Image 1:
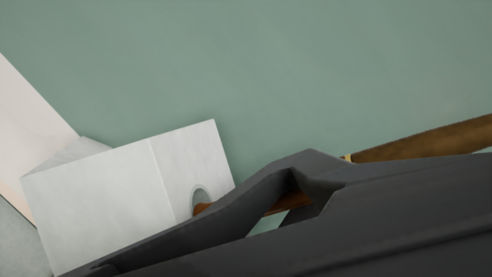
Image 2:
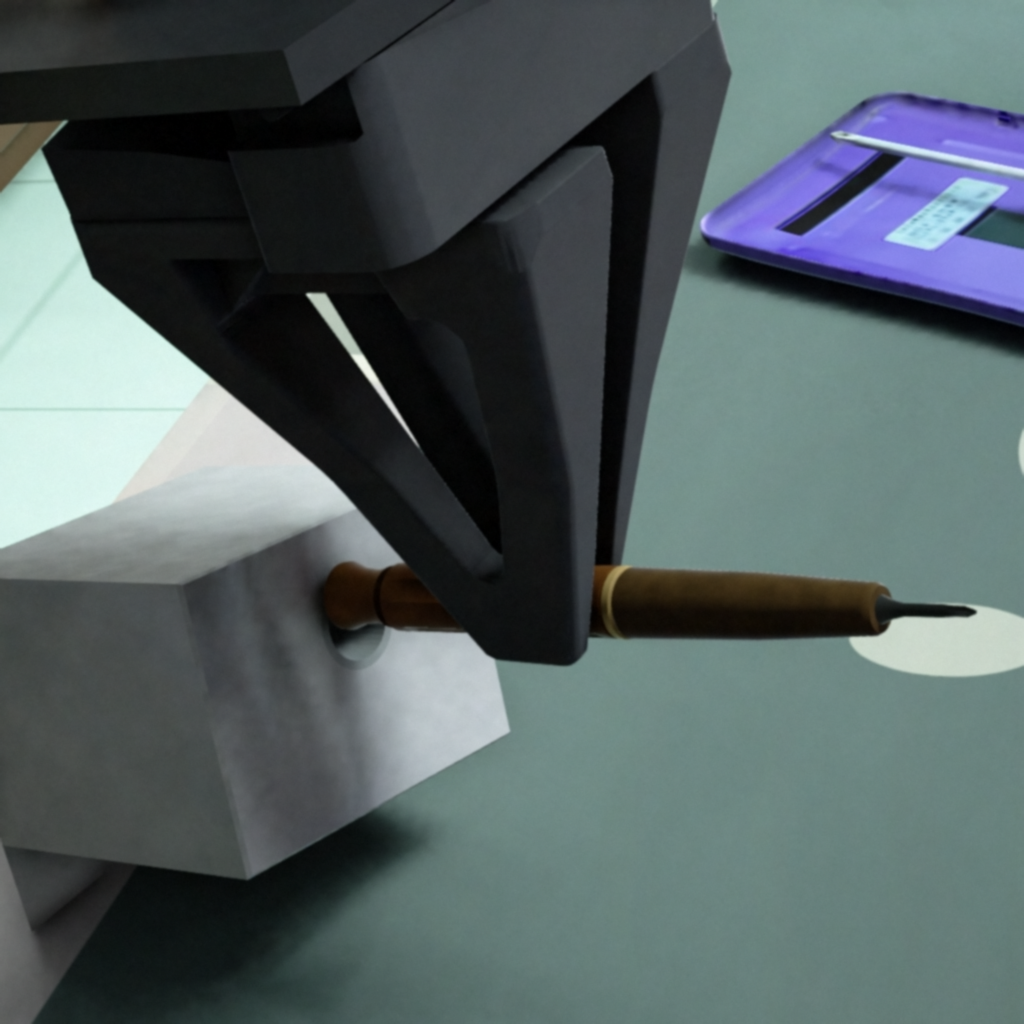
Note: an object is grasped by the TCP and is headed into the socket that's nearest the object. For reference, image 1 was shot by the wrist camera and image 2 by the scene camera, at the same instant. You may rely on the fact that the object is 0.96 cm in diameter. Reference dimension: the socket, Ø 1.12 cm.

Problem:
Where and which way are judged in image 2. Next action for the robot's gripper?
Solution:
Tilt the object's tail end 5.4° towards the camera, pivoting on its leading end. Move the object 3 mm down in the image and 4 mm away from the camera. Then slide it straight in.
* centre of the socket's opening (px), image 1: (202, 205)
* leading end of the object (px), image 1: (201, 218)
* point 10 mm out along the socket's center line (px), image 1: (229, 199)
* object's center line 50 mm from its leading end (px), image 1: (362, 169)
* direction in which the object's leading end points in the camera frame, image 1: [-0.87, 0.33, 0.37]
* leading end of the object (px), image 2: (343, 595)
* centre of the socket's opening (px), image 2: (357, 620)
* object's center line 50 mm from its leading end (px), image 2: (639, 603)
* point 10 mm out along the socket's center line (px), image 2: (407, 622)
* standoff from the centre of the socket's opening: 1 mm
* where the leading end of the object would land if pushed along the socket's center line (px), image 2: (336, 595)
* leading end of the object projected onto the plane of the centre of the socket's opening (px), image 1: (197, 219)
